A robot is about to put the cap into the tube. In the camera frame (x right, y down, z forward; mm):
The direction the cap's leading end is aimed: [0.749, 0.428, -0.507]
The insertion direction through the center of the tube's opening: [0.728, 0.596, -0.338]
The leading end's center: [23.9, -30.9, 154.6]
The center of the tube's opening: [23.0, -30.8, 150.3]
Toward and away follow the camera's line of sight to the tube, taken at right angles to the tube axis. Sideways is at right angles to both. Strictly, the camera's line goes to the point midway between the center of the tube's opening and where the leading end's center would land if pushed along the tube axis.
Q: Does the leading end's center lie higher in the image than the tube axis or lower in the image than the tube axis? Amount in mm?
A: lower, 0.5 mm

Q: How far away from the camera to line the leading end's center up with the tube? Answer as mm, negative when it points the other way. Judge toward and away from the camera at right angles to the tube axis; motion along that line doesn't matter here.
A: -4.2

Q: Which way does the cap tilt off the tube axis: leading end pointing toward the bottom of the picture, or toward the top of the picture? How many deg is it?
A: up, 11 deg

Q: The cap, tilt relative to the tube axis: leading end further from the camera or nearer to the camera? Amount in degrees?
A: nearer, 8 deg
